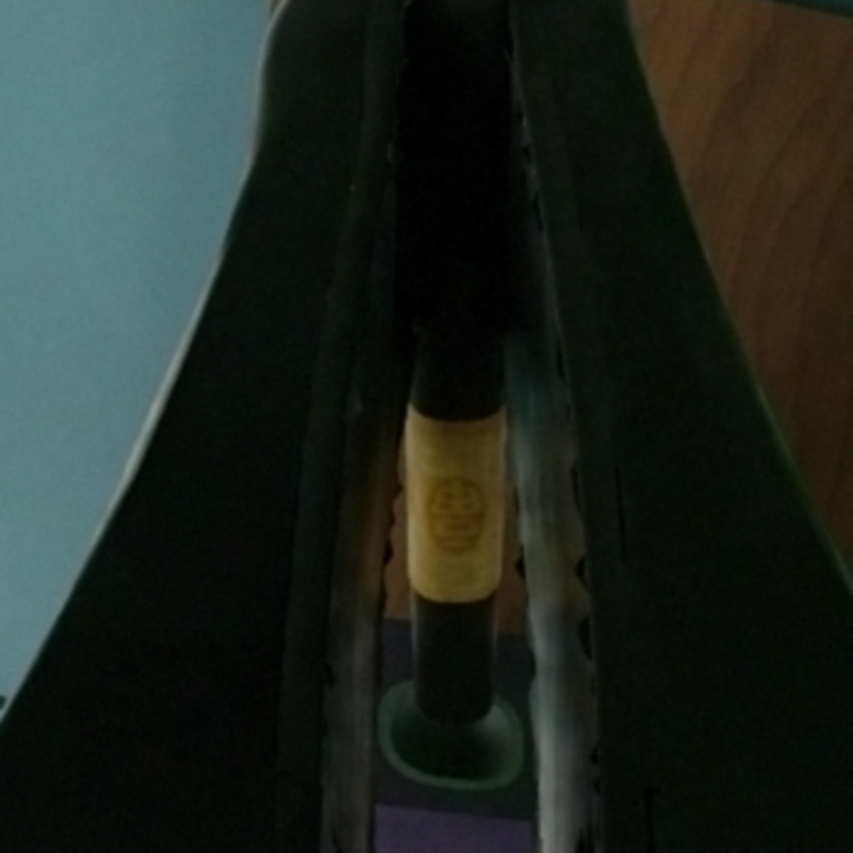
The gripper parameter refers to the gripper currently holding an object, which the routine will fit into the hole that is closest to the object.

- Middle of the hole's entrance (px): (451, 733)
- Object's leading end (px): (453, 697)
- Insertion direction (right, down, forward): [-0.24, 0.74, 0.63]
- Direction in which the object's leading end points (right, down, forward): [-0.05, 0.63, 0.78]
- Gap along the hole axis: 2.7 mm
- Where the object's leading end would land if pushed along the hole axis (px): (447, 719)
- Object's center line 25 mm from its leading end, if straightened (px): (523, 466)
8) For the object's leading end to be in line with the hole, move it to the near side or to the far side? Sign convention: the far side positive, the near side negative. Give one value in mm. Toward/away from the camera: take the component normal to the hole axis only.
-1.5
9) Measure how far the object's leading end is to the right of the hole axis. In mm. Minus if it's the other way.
-0.7
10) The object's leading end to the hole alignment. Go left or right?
Right
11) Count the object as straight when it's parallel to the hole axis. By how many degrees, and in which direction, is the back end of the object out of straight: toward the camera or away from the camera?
13°, toward the camera
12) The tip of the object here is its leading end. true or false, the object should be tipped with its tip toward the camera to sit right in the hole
true
